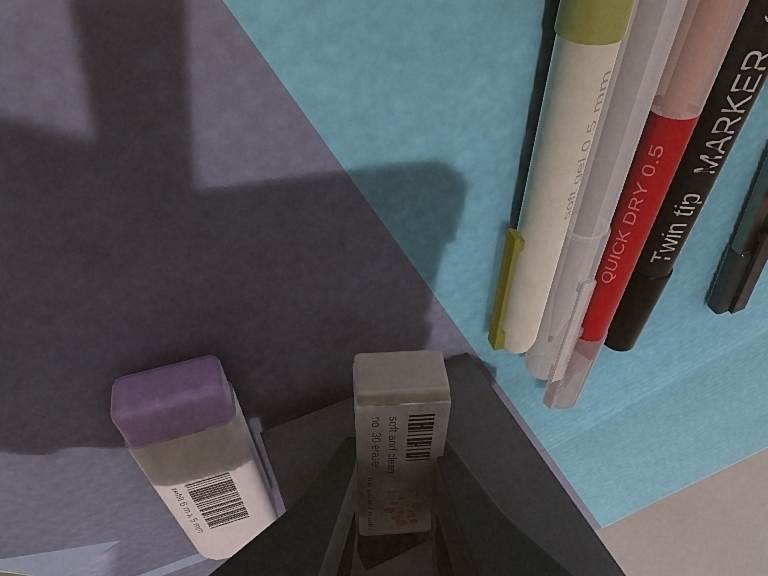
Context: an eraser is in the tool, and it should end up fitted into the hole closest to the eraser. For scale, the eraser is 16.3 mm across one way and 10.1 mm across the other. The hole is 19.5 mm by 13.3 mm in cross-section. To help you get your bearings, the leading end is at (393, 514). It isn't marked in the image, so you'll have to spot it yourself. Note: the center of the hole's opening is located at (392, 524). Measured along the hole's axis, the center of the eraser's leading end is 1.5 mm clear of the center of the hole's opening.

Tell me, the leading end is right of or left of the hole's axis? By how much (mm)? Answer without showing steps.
0.2 mm right
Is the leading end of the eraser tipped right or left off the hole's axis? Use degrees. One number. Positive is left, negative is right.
0
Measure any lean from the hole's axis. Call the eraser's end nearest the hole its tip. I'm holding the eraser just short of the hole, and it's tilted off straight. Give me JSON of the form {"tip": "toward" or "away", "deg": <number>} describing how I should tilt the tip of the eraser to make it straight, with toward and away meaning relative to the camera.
{"tip": "away", "deg": 5}
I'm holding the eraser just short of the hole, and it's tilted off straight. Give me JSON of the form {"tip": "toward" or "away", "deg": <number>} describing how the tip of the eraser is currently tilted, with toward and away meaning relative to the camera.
{"tip": "toward", "deg": 5}
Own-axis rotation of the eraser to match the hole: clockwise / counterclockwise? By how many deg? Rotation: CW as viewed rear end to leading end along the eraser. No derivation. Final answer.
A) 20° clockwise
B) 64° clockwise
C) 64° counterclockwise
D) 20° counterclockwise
D
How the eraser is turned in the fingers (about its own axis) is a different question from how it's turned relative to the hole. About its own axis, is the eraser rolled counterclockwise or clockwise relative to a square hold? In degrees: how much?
6° counterclockwise
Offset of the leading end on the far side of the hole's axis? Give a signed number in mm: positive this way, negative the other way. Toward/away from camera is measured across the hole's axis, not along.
1.6
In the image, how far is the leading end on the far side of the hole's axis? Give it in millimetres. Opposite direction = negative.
1.6
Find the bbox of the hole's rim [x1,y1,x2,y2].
[342, 481, 443, 571]
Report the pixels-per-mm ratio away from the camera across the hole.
4.4
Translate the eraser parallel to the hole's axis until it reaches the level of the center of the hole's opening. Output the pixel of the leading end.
(393, 517)
